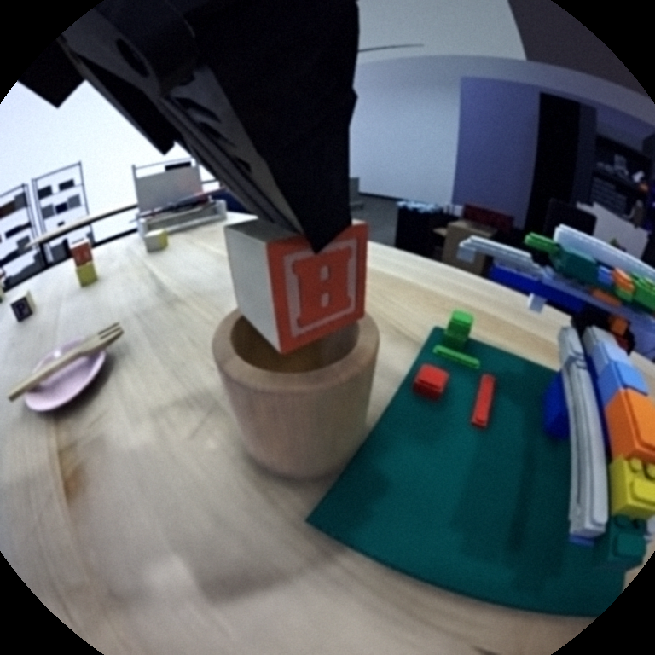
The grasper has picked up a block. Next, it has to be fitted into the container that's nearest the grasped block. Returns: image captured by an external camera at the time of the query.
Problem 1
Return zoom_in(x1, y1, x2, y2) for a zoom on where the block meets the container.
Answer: zoom_in(180, 200, 420, 440)
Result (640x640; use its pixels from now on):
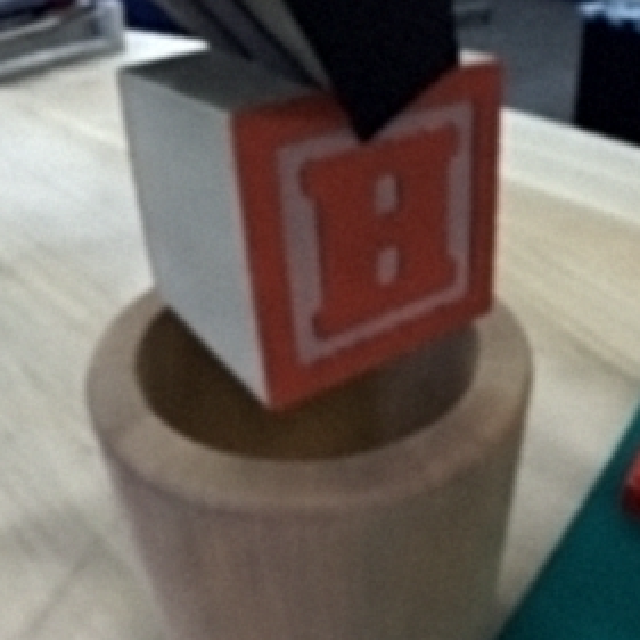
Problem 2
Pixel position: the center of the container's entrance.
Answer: [306, 339]
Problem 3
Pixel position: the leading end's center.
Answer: [314, 301]
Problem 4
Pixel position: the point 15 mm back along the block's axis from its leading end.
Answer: [304, 182]
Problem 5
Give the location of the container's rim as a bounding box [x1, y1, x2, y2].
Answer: [135, 258, 479, 459]
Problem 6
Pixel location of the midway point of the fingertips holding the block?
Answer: [375, 22]
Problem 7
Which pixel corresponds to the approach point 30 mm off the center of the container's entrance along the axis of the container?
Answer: [294, 111]
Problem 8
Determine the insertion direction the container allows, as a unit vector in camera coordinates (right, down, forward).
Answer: [-0.01, 0.83, 0.56]
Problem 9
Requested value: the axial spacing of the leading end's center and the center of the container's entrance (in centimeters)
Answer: 0.80
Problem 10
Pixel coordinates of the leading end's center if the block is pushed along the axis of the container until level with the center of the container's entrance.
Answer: [317, 356]
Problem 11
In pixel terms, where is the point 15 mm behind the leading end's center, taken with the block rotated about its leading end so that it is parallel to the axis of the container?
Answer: [309, 182]
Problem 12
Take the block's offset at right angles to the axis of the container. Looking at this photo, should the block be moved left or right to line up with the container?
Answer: It should be moved left.
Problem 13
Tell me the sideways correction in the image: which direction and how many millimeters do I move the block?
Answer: Left, 1.3 mm
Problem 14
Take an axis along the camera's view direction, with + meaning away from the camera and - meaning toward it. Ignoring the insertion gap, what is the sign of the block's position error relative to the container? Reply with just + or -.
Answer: -
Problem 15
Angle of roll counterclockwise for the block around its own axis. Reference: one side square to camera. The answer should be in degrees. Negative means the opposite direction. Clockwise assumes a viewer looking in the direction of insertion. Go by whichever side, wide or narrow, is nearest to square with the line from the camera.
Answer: 30
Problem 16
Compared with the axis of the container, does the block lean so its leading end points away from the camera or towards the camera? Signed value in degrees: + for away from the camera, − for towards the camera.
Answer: -1
